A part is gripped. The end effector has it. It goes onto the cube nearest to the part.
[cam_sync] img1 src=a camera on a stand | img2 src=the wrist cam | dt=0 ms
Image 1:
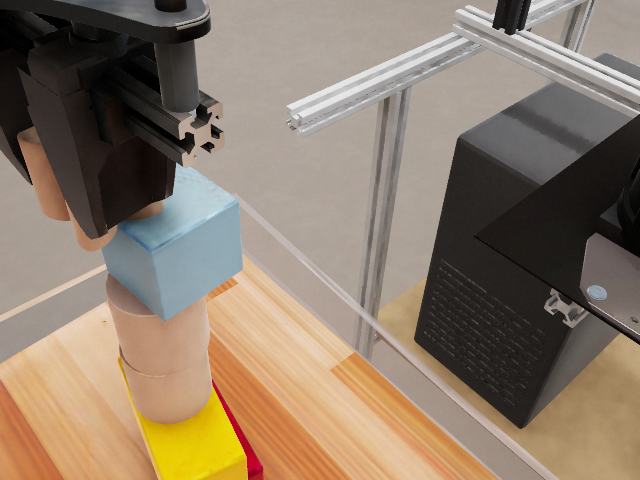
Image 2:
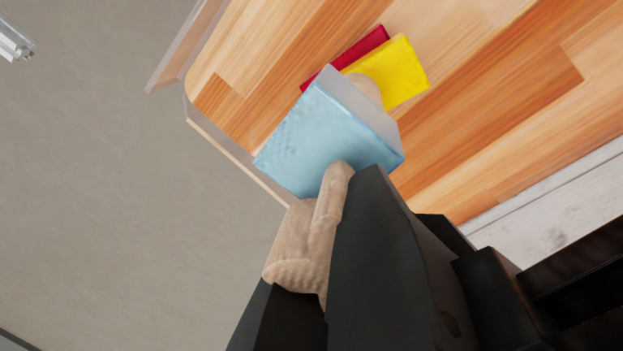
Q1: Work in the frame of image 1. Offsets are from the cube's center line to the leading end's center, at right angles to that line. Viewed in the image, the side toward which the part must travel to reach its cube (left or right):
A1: Right
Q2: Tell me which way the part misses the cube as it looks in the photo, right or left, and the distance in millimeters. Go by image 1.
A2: Left, 16.2 millimeters
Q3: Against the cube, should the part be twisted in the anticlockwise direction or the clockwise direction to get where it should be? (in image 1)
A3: clockwise
